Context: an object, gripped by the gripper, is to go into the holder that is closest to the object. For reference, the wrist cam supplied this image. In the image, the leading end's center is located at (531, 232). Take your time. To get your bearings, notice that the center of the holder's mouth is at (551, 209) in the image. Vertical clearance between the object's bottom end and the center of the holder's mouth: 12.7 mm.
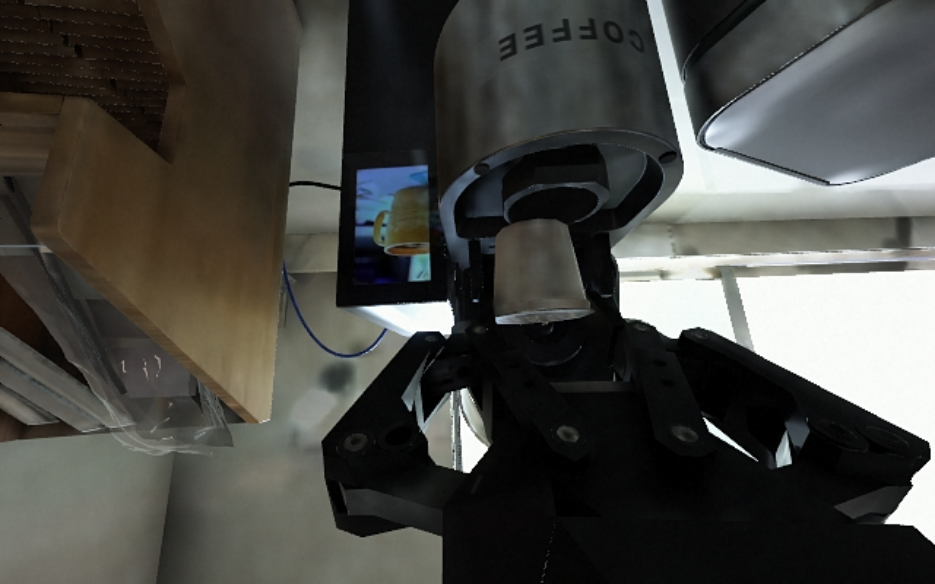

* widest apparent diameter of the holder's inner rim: 91 px
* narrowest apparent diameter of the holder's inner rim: 39 px
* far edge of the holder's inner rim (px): (552, 226)
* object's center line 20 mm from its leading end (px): (535, 270)
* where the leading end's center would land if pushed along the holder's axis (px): (528, 210)
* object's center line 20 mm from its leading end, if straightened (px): (535, 269)
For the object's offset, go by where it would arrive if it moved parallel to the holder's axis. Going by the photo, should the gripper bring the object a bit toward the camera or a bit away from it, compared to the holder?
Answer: A bit away from the camera, 3.4 mm.
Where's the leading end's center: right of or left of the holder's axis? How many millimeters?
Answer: 11.7 mm left
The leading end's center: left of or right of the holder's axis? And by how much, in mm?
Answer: 11.7 mm left
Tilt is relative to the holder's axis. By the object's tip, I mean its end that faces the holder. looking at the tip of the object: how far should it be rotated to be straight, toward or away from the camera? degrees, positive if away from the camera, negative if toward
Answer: +2°
